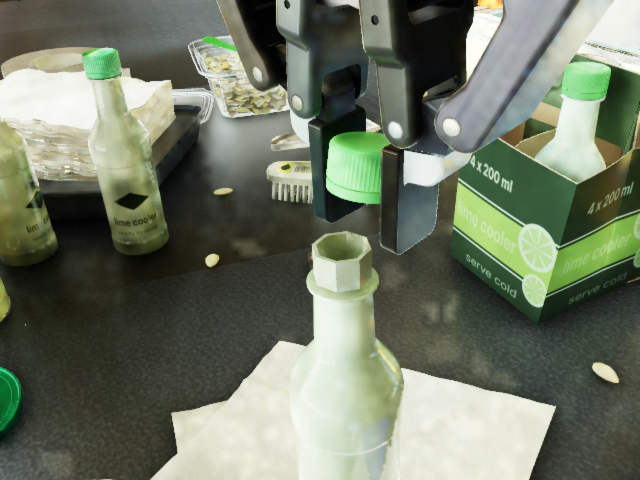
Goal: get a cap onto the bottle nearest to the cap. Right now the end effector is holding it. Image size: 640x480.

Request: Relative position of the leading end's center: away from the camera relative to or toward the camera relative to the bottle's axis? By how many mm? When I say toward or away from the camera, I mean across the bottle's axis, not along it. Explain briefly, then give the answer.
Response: Leading end at (365, 188), bottle at (341, 246)
Gap along the axis ≈ 23.5 mm
Pushed straight on, it lands at (365, 249)
Its miss has a component of 2.8 px toward the camera
Scale that way ≈ 1.56 px/mm
Offset = 2.8 / 1.56 = 1.8 mm
Answer: toward, 1.8 mm

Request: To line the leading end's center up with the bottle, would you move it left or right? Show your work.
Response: Leading end at (365, 188), bottle at (341, 246)
Gap along the axis ≈ 23.5 mm
Pushed straight on, it lands at (365, 249)
Its miss has a component of 24.4 px right
Scale that way ≈ 2.87 px/mm
Offset = 24.4 / 2.87 = 8.5 mm
Answer: left

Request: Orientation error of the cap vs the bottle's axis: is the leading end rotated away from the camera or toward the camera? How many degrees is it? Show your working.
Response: Leading end at (365, 188)
10 mm back along its center line: (369, 159)
If it were straight, that would be at (365, 160)
The difference has a component of 1.6 px away from the camera
At about 1.33 px/mm, that's 1.6 / 1.33 = 1.2 mm
Its back end leans asin(1.2 / 10) = 7° that way, so its leading end points toward the camera
Answer: toward, 7°

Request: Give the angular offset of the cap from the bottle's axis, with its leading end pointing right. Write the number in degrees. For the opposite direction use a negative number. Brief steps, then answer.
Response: Leading end at (365, 188)
10 mm back along its center line: (369, 159)
If it were straight, that would be at (365, 160)
The difference has a component of 3.3 px right
At about 3.15 px/mm, that's 3.3 / 3.15 = 1.0 mm
Its back end leans asin(1.0 / 10) = 6° that way, so its leading end points left
Answer: -6

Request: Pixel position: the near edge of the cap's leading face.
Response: (367, 203)

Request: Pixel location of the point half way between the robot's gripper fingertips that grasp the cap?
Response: (375, 222)

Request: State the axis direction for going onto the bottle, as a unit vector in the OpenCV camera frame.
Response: [0.04, 0.85, 0.53]

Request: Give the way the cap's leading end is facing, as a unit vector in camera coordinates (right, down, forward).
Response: [-0.07, 0.90, 0.43]

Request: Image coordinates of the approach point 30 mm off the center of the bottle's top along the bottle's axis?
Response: (339, 168)
